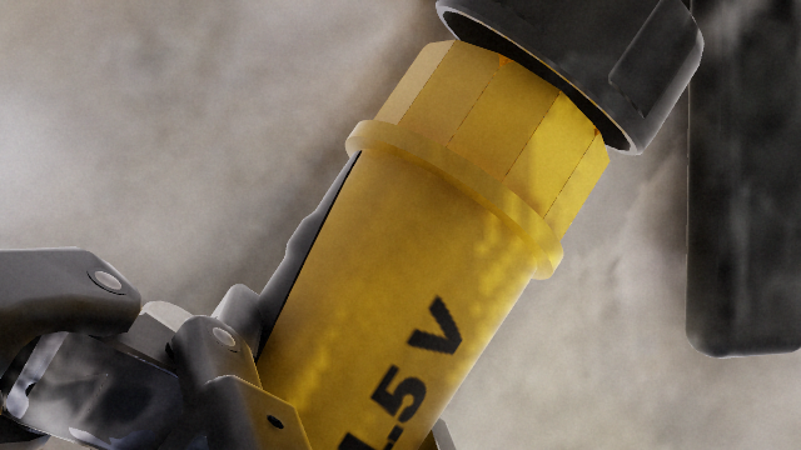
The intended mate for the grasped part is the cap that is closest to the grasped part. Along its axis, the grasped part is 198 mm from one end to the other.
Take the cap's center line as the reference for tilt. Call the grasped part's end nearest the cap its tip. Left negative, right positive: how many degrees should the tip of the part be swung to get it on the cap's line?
3°
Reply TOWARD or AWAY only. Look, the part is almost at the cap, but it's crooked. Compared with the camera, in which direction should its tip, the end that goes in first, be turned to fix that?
TOWARD
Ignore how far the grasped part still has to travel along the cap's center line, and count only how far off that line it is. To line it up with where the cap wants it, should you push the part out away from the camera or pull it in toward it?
Pull in
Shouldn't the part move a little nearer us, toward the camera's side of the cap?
Yes
